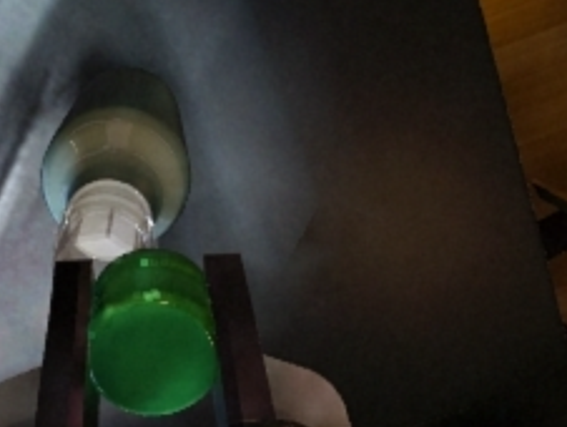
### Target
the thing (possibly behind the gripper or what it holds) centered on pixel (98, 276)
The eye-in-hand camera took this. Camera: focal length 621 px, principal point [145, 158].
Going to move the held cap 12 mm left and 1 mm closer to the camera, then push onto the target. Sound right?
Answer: Yes. It's already straight, so go ahead.
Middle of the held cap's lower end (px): [152, 303]
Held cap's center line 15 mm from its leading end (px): [152, 344]
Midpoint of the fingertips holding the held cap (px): [149, 289]
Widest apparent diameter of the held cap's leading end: 123 px
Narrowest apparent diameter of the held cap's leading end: 109 px
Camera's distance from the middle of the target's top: 13.6 cm
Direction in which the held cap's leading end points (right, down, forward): [0.01, -0.27, 0.96]
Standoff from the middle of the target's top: 7 mm
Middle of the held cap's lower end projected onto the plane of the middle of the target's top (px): [152, 287]
